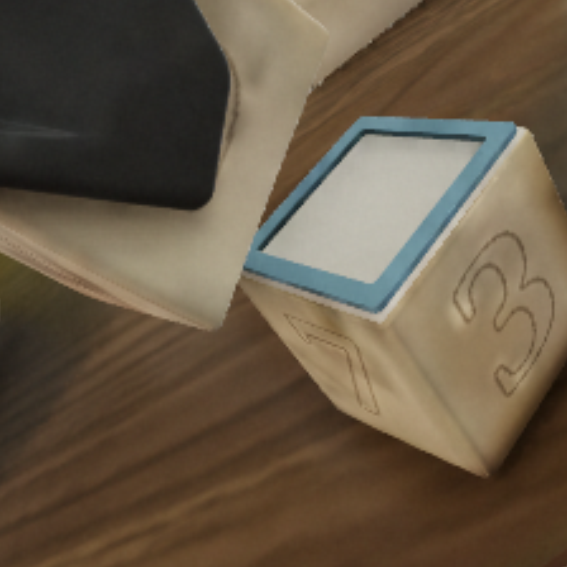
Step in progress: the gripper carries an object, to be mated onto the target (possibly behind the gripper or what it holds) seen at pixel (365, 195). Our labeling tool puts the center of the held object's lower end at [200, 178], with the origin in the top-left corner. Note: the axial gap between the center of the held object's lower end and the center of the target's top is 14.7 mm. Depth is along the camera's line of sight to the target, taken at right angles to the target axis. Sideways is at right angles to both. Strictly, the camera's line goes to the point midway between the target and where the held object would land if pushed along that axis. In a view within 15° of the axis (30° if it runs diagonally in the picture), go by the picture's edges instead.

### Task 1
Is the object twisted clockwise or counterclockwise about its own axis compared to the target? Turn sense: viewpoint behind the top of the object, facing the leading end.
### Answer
counterclockwise

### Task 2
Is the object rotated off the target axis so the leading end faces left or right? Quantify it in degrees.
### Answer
right, 20 degrees

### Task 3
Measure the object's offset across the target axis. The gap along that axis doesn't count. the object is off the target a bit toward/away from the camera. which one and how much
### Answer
toward, 2 mm

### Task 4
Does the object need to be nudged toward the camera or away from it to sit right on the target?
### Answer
Away from it

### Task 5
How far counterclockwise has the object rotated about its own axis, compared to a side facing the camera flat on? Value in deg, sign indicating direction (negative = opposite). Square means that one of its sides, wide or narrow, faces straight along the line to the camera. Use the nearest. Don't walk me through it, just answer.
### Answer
15

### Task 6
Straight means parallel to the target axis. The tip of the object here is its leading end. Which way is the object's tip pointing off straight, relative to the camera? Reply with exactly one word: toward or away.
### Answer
away

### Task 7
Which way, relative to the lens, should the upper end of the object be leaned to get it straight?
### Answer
Away from the lens
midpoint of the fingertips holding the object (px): [138, 129]
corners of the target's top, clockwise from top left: [360, 115], [525, 118], [374, 309], [224, 264]
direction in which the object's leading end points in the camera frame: [0.65, 0.42, 0.64]
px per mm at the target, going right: 8.8
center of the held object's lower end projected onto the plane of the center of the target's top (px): [278, 274]
